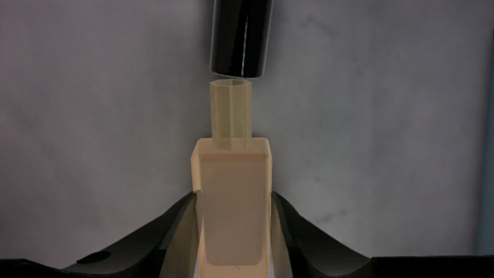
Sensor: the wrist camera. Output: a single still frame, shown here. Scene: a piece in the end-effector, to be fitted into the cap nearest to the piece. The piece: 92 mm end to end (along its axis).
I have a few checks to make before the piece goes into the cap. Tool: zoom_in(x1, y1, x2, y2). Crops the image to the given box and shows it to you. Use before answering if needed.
zoom_in(150, 20, 340, 210)
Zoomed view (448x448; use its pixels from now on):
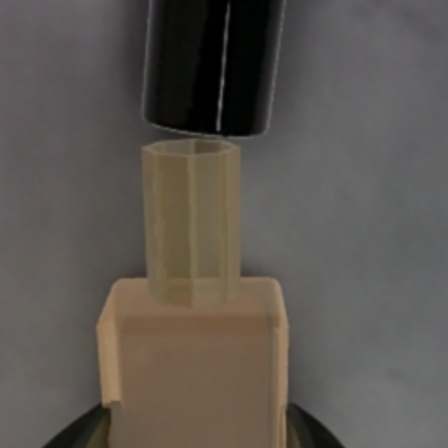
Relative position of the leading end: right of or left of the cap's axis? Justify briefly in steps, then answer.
Leading end at (190, 147), cap at (204, 126)
Gap along the axis ≈ 3.7 mm
Pushed straight in, it lands at (192, 125)
Its miss has a component of 11.8 px left
Scale that way ≈ 5.95 px/mm
Offset = 11.8 / 5.95 = 2.0 mm
Final answer: Left
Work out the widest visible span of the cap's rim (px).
107
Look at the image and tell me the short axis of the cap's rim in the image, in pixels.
16
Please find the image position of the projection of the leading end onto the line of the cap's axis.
(202, 148)
